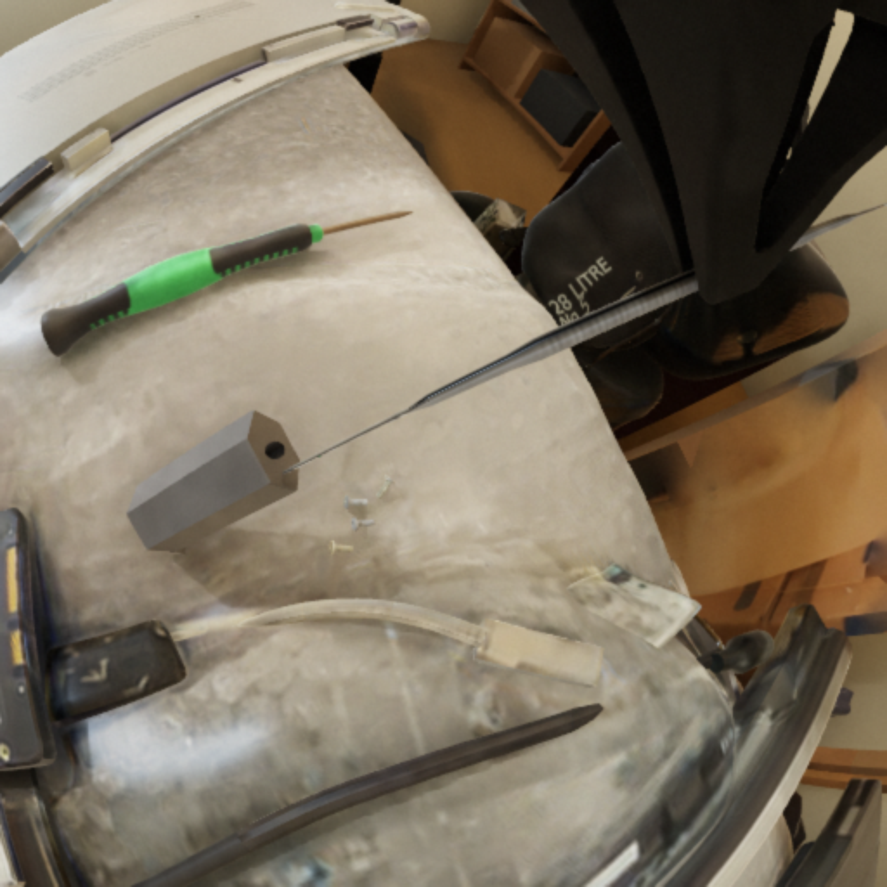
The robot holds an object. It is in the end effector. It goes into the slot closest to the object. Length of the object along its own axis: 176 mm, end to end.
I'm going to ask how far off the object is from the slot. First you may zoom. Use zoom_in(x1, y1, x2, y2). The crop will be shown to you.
zoom_in(230, 380, 410, 560)
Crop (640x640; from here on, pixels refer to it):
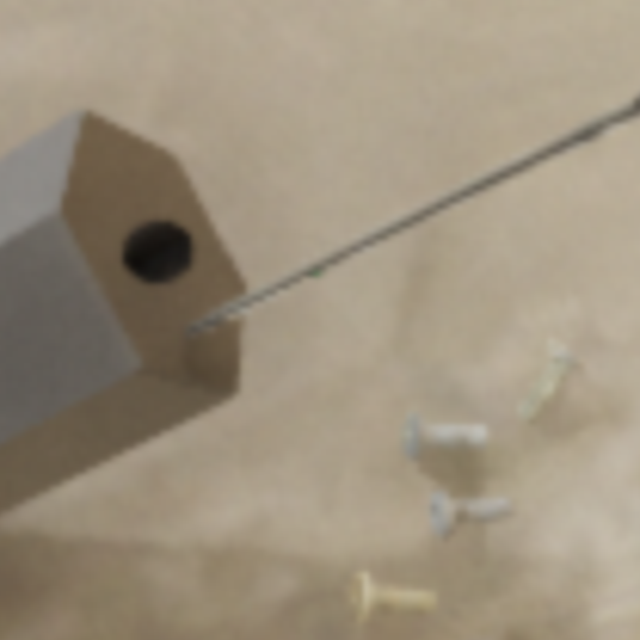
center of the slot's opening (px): [159, 251]
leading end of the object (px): [190, 330]
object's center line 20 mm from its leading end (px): [493, 177]
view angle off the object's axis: 62 degrees
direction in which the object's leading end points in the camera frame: [-0.90, 0.42, 0.14]
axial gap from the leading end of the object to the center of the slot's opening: 0.5 mm
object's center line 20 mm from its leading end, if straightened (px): [493, 175]
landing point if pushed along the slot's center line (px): [183, 334]
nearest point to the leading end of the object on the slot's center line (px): [166, 247]

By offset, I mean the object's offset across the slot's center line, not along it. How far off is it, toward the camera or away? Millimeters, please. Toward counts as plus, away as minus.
+2.1 mm

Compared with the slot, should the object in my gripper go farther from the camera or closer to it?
It should go farther from the camera.
